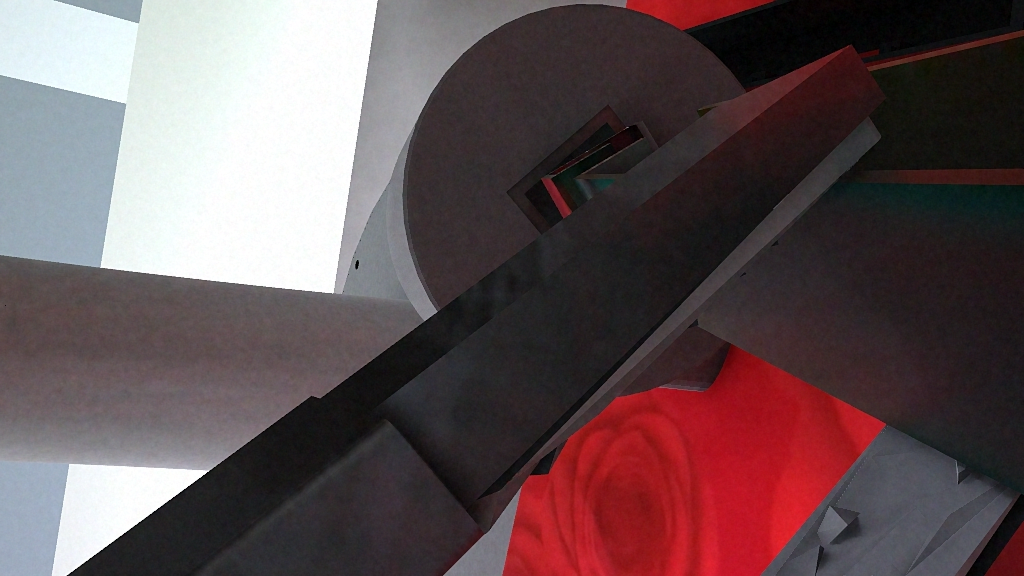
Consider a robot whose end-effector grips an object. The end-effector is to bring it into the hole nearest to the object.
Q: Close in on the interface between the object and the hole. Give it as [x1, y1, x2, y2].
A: [400, 20, 740, 360]
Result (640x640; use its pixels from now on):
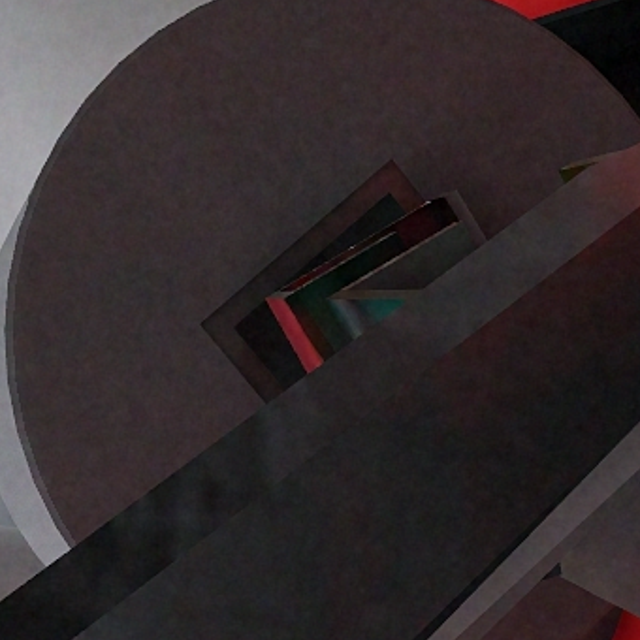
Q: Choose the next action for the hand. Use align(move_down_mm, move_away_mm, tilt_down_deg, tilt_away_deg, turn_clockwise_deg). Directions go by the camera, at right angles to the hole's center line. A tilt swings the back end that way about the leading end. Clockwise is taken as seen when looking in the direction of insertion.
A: align(-0.3, -1.6, -5, 7, -10)
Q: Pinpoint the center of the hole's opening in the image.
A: (378, 341)
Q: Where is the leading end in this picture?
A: (404, 335)
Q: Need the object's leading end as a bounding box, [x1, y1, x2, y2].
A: [265, 192, 539, 475]
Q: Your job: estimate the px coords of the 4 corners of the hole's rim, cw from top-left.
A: (233, 327), (389, 192), (519, 354), (368, 490)
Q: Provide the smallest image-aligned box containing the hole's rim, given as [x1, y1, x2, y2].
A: [233, 192, 519, 490]
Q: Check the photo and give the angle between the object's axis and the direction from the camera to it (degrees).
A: 13.8
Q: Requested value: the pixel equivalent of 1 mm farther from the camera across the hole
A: 8.1
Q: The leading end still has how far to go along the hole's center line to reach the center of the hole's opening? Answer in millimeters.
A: 4.4 mm
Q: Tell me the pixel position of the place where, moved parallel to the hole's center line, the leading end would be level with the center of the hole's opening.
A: (391, 339)
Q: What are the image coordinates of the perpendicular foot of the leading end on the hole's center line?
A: (390, 337)
